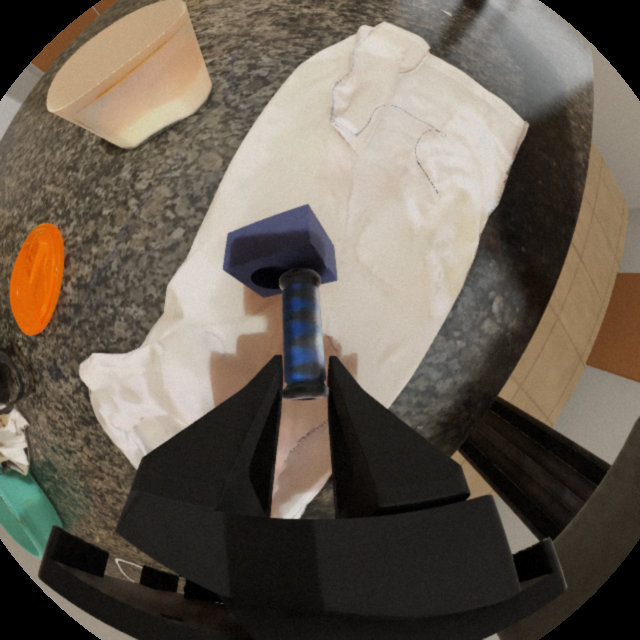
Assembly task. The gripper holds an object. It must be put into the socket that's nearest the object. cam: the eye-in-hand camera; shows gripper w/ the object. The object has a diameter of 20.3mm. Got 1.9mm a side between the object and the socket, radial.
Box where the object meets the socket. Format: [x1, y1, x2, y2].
[170, 220, 410, 460]
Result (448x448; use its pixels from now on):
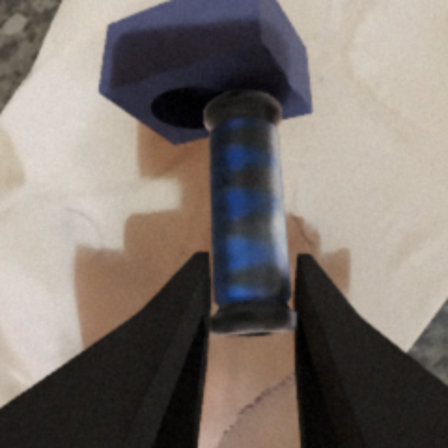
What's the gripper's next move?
Shift the object 13.1 mm to the left and 5.4 mm away from the viewer. Then guide it straight in.
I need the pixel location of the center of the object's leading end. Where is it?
(242, 108)
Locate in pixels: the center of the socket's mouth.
(194, 109)
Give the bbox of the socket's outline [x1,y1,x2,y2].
[150, 86, 237, 128]
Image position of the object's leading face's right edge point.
(280, 107)
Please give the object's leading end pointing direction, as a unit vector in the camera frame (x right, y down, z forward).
[-0.07, -0.93, 0.35]
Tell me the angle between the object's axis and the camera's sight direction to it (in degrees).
60 deg
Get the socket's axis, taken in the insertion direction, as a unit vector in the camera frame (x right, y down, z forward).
[-0.06, -0.94, 0.34]
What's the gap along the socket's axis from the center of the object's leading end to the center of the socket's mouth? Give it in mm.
2.8 mm
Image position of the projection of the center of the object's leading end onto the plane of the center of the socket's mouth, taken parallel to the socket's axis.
(242, 99)
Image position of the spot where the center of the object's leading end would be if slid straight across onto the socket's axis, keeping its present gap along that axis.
(194, 118)
